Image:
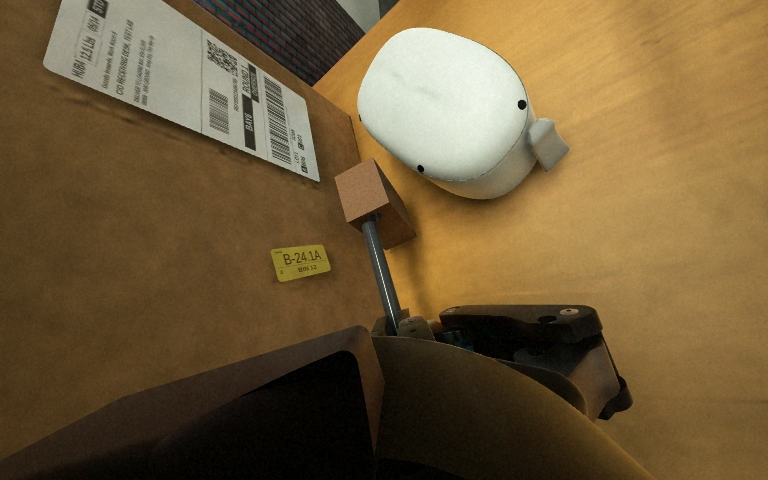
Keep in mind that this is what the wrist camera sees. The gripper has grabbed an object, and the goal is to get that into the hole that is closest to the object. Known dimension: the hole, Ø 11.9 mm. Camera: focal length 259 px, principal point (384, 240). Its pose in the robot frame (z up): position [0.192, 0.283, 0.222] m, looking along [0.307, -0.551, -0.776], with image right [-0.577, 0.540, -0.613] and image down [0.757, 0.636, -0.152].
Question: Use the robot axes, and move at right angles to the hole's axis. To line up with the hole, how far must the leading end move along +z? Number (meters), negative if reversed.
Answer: -0.002
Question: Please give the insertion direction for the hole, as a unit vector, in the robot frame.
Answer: [-0.37, -0.93, 0.00]
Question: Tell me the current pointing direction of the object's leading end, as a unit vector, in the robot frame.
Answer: [-0.35, -0.93, -0.07]
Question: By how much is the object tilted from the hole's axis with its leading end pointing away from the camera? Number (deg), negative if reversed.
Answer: 4
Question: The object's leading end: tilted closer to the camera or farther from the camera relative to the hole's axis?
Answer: Farther
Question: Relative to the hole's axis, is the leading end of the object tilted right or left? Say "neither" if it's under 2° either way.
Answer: neither
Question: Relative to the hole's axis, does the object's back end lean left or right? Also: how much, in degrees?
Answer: Left, 1°
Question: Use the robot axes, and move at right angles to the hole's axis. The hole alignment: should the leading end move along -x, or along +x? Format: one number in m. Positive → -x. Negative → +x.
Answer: 0.006
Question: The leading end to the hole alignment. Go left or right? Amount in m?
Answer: Right, 0.006 m
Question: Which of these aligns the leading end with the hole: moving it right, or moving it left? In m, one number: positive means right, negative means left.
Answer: 0.006
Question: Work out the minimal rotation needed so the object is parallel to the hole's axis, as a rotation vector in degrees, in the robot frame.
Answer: [-4, 2, -1]
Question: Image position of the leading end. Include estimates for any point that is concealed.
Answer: (368, 224)
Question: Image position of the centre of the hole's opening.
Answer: (374, 217)
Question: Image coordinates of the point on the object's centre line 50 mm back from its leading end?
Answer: (385, 284)
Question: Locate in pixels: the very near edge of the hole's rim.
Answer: (373, 213)
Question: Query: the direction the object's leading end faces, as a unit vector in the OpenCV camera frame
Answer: [-0.26, -0.85, 0.46]
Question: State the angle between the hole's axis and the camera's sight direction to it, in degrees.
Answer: 61°
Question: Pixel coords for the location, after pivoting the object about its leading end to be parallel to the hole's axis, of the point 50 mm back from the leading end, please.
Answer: (387, 285)
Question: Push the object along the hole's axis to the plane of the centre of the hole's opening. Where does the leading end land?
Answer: (367, 221)
